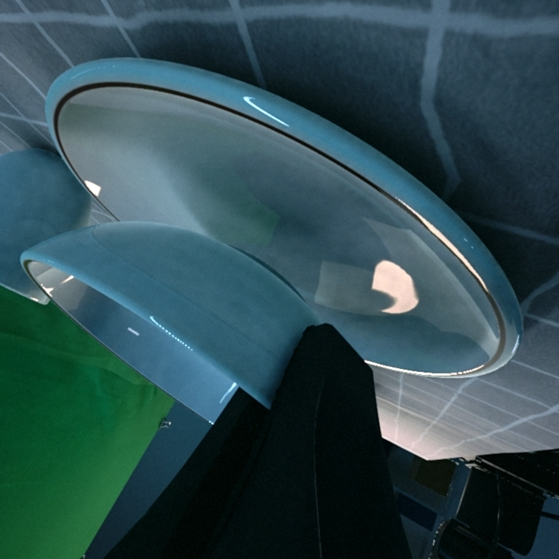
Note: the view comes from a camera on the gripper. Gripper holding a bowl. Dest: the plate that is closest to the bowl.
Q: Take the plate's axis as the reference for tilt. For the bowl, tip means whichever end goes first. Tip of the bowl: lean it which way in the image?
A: Left

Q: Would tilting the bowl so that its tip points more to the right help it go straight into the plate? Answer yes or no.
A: no

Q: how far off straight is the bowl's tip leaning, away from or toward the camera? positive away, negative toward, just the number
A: +10°
